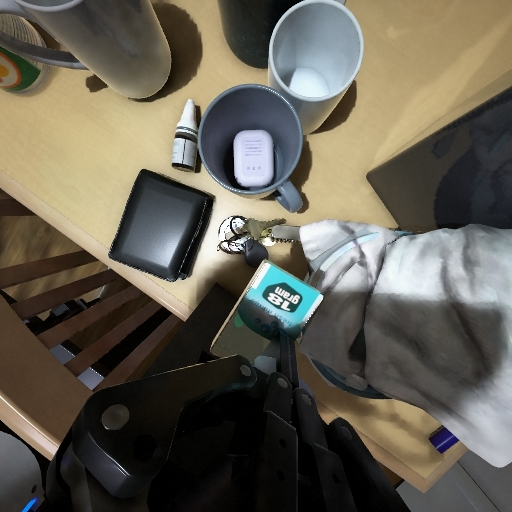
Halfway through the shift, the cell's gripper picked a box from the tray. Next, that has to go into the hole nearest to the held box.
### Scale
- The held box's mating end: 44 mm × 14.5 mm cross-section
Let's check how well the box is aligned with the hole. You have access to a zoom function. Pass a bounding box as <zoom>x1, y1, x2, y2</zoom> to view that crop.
<zoom>140, 260, 340, 460</zoom>
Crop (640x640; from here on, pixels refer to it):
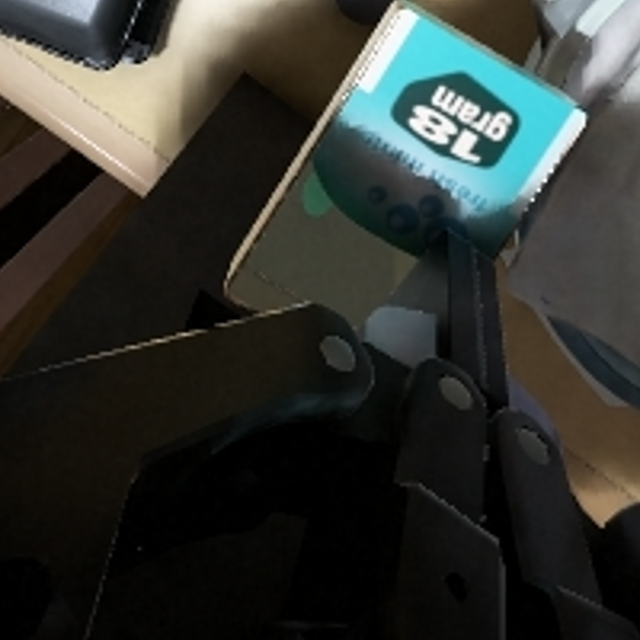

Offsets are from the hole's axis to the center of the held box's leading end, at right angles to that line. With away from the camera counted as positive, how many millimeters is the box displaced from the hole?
3.2 mm

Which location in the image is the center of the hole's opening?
[278, 369]

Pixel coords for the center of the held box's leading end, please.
[314, 327]

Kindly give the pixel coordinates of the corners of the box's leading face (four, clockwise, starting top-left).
[231, 261], [401, 357], [403, 399], [217, 294]

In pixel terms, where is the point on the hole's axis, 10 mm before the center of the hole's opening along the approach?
[307, 334]

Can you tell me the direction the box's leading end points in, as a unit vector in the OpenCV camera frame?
[-0.51, 0.85, 0.10]

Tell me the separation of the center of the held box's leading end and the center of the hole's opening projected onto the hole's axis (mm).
10.4 mm

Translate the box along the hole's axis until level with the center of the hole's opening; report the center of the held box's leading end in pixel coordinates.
[284, 363]
